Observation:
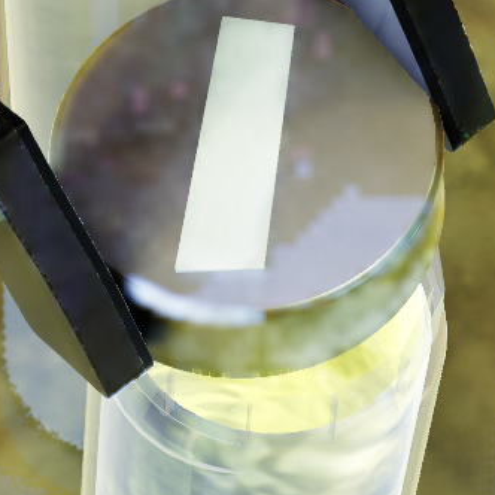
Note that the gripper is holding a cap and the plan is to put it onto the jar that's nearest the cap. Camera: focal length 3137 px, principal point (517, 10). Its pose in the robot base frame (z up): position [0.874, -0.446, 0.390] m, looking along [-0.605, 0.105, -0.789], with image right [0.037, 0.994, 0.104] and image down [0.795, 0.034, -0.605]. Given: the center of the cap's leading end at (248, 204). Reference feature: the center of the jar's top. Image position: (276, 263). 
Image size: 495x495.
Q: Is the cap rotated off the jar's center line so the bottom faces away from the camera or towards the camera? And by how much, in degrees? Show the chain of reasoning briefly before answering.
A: Bottom at (248, 204)
10 mm back along its center line: (244, 160)
If it were straight, that would be at (252, 155)
The difference has a component of 4.8 px towards the camera
At about 7.25 px/mm, that's 4.8 / 7.25 = 0.7 mm
Its upper end leans asin(0.7 / 10) = 4° that way, so its bottom points away from the camera
Final answer: away, 4 deg
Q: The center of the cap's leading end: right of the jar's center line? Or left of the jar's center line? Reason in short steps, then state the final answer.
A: Bottom at (248, 204), jar at (276, 263)
Gap along the axis ≈ 5.0 mm
Pushed straight on, it lands at (247, 228)
Its miss has a component of 31.8 px left
Scale that way ≈ 8.56 px/mm
Offset = 31.8 / 8.56 = 3.7 mm
Final answer: left
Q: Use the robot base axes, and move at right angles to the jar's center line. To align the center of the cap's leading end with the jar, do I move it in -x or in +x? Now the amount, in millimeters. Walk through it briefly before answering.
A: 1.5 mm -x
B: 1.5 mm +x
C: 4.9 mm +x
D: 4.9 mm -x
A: Move right ≈ 3.7 mm, along [0.05, 1.00, 0.00]
Move away from the camera ≈ -4.7 mm, along [-1.00, 0.05, 0.00]
x: 3.7 × 0.05 + -4.7 × -1.0 = 4.9 mm
Final answer: C
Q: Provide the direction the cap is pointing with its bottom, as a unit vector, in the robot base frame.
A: [-0.06, 0.08, -0.99]
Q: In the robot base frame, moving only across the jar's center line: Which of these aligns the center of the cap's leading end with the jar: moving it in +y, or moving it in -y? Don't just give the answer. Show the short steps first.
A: Move right ≈ 3.7 mm, along [0.05, 1.00, 0.00]
Move away from the camera ≈ -4.7 mm, along [-1.00, 0.05, 0.00]
y: 3.7 × 1.0 + -4.7 × 0.05 = 3.5 mm
Final answer: +y
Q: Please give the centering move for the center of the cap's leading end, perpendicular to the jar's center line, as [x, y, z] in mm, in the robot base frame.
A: [4.9, 3.5, 0.0]
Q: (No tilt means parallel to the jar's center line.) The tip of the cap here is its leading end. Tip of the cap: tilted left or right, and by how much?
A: Right by 5°
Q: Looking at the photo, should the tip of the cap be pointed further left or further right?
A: It should be pointed further left.
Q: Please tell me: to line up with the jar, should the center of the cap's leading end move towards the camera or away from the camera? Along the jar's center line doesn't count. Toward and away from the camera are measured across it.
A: towards
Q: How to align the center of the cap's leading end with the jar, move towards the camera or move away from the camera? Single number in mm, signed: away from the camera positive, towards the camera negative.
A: -4.7
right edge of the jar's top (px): (445, 275)
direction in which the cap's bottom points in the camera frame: [-0.02, 0.56, 0.83]
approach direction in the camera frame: [-0.10, 0.61, 0.79]
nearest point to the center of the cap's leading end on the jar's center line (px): (278, 240)
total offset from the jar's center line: 6.0 mm
